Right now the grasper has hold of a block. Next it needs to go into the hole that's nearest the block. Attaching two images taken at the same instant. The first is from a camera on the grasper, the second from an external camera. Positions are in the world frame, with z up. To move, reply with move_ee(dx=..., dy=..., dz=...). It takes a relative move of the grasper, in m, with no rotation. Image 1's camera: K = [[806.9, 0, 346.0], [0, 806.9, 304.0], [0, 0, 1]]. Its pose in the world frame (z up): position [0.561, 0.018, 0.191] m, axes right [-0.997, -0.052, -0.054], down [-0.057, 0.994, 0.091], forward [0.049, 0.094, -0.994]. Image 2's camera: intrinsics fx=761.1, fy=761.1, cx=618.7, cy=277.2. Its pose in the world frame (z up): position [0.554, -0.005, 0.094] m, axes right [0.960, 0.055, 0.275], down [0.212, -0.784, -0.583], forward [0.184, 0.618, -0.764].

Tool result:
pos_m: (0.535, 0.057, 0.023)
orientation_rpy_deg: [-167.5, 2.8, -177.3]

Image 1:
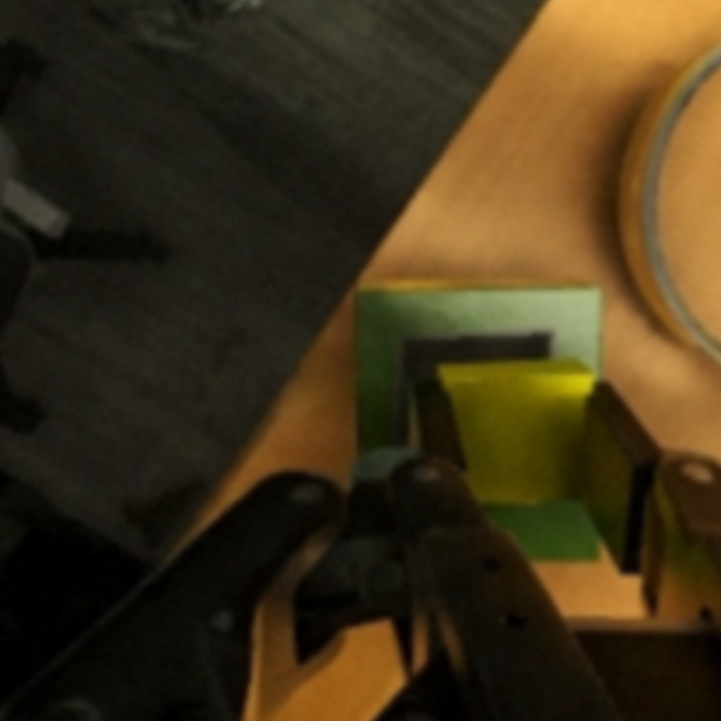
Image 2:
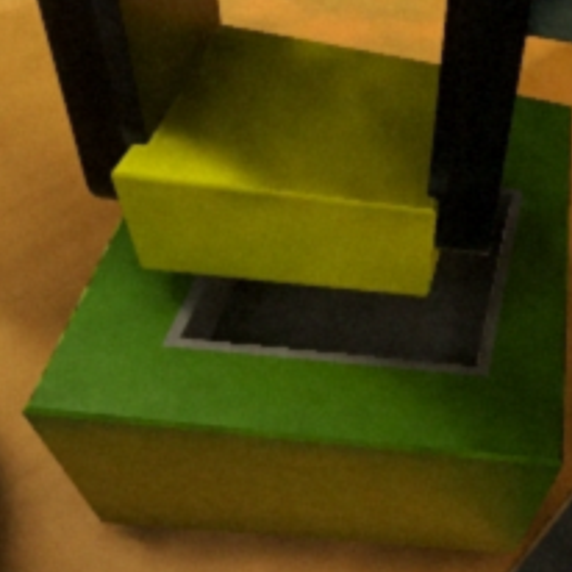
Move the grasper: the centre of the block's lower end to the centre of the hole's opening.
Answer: move_ee(dx=0.006, dy=-0.003, dz=-0.004)
